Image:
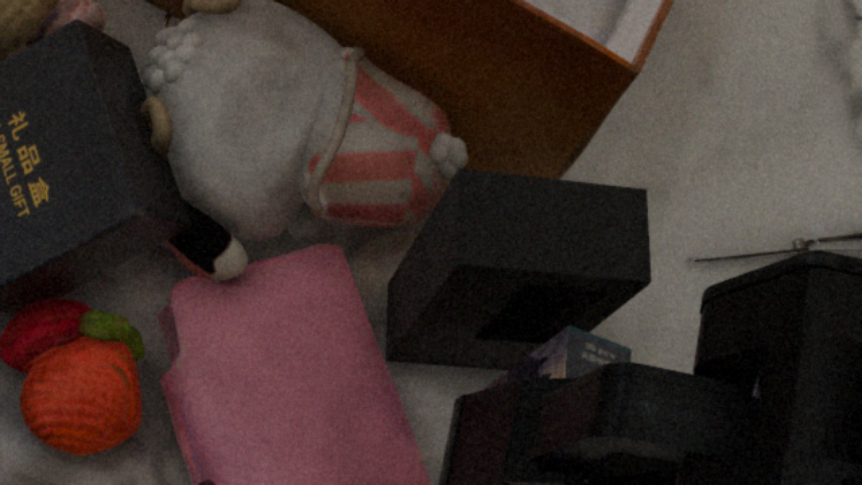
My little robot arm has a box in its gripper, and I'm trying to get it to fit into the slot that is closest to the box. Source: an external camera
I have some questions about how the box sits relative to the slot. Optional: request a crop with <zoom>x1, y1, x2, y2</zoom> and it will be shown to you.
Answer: <zoom>420, 205, 700, 485</zoom>
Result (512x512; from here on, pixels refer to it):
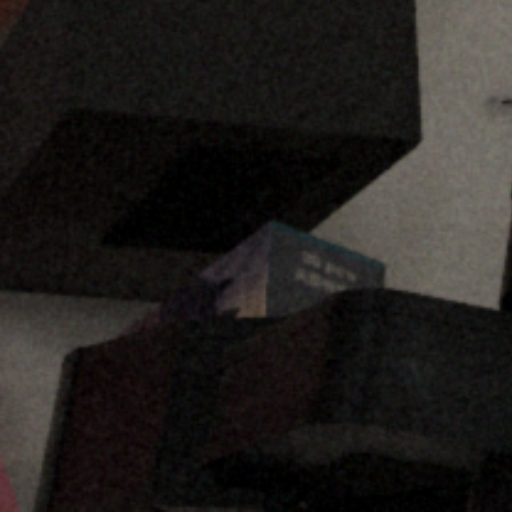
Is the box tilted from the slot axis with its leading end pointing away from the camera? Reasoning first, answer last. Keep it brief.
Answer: Leading end at (242, 300)
10 mm back along its center line: (238, 351)
If it were straight, that would be at (243, 356)
The difference has a component of 3.2 px towards the camera
At about 1.35 px/mm, that's 3.2 / 1.35 = 2.4 mm
Its tail end leans asin(2.4 / 10) = 14° that way, so its leading end points away from the camera
Final answer: yes
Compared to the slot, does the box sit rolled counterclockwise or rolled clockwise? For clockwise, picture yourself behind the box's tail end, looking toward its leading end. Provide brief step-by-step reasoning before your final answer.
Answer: Across its leading end, its midline runs from (186, 280) to (298, 321)
Matched to the slot, that would run from (180, 286) to (304, 315)
So it's rolled about 13° clockwise
Final answer: clockwise
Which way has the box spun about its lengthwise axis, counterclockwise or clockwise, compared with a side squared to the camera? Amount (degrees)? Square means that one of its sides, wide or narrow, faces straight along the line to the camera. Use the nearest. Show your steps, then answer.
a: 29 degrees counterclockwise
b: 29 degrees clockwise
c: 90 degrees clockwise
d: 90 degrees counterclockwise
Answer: Across its leading end, its midline runs from (186, 280) to (298, 321)
Square to the camera, that would run from (177, 294) to (308, 307)
So it's rolled about 29° clockwise
Final answer: b
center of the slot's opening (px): (213, 204)
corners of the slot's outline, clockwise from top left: (191, 145), (343, 160), (232, 254), (98, 243)
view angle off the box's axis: 62 degrees
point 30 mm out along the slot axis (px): (215, 367)
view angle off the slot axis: 73 degrees
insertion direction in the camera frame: [0.02, -0.93, 0.36]
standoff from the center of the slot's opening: 17.9 mm
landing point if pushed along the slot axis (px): (240, 204)
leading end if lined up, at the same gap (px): (214, 300)
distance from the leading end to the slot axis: 4.9 mm
